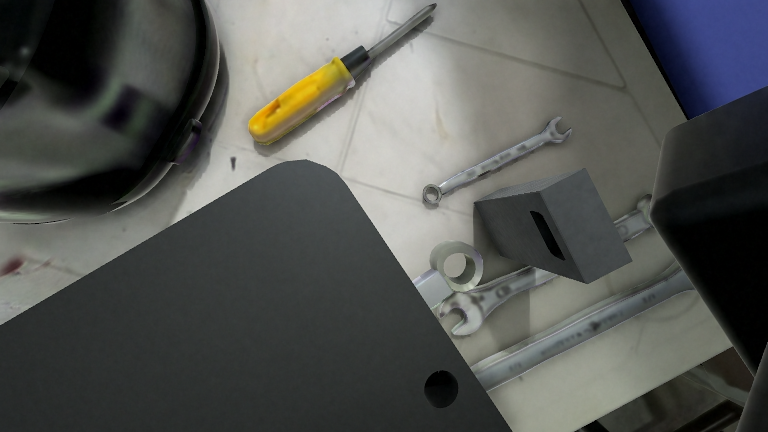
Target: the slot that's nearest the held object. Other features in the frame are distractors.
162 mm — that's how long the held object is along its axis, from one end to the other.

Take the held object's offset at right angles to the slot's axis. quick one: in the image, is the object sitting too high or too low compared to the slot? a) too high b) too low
a
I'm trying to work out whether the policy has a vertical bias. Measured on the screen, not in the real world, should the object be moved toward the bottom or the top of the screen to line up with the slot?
Bottom
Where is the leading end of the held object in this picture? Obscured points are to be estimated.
(476, 251)
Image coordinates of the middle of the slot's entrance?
(546, 234)
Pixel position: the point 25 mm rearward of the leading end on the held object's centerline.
(432, 282)
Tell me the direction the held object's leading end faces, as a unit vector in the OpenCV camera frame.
[0.83, -0.56, 0.07]
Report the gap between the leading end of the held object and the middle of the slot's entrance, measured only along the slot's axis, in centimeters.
3.19 cm
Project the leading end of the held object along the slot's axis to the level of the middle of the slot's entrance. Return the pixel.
(537, 220)
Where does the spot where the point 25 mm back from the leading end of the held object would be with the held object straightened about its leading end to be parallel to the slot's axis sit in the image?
(428, 275)
